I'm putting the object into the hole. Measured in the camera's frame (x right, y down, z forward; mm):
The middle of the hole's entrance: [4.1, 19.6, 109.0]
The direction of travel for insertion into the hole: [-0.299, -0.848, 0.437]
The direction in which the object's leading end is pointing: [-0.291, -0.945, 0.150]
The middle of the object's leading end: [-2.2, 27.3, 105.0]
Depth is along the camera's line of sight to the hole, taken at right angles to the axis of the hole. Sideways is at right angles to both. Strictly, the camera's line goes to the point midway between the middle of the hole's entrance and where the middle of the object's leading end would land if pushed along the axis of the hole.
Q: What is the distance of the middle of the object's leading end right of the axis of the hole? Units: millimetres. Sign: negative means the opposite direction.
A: -8.6

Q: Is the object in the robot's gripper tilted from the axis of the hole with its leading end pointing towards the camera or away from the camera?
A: towards

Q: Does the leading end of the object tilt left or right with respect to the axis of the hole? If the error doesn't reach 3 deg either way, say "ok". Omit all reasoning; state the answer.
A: ok
